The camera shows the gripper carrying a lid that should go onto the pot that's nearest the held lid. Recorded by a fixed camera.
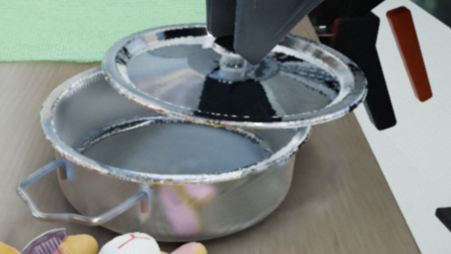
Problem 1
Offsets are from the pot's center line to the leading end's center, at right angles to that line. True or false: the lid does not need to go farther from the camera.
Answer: True
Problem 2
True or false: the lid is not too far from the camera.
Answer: False
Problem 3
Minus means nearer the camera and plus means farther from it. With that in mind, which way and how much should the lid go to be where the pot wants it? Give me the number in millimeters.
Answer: -15 mm
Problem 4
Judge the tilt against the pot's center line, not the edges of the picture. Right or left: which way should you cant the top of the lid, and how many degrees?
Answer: Left, 3 degrees
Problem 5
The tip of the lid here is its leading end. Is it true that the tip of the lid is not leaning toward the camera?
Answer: No
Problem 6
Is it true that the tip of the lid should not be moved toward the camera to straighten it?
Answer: Yes
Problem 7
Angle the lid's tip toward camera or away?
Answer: away
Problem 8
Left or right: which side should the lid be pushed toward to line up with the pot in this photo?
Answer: left
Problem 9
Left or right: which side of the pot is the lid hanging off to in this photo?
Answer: right
